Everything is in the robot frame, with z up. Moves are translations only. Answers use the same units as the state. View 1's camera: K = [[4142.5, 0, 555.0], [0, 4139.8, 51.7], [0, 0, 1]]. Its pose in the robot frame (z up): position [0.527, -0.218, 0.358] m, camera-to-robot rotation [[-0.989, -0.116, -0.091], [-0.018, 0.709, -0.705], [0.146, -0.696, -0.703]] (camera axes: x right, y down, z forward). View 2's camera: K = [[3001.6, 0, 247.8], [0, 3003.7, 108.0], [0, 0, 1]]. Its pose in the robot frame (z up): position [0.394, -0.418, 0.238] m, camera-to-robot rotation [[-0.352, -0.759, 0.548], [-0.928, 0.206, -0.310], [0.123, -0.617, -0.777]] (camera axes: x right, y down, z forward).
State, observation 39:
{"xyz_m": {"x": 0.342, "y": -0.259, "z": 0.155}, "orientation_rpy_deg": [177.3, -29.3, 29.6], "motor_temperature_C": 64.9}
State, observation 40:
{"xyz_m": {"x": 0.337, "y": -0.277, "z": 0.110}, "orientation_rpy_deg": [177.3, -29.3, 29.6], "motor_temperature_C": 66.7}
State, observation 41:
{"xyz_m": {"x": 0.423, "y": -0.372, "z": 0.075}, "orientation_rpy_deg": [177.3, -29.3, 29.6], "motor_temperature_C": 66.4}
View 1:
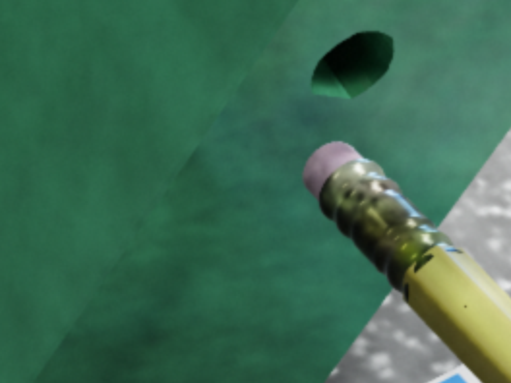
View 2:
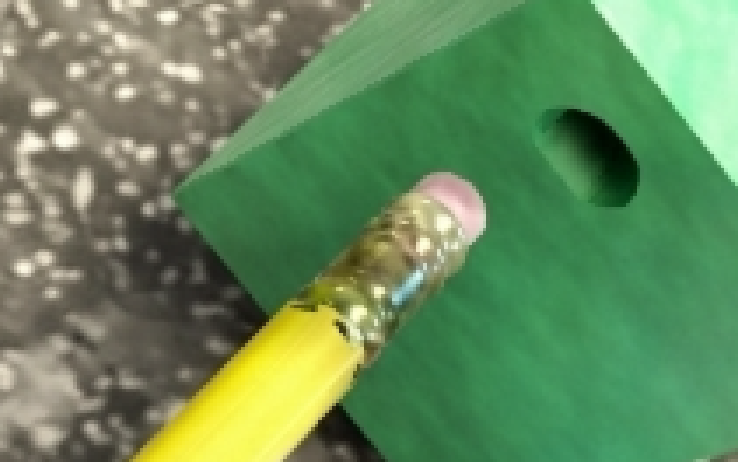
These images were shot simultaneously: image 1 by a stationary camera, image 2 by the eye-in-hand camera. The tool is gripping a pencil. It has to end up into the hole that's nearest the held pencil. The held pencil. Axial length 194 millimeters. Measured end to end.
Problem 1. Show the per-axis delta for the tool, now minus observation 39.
{"x": 0.081, "y": -0.113, "z": -0.080}

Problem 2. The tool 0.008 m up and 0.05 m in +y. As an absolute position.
{"x": 0.423, "y": -0.322, "z": 0.083}
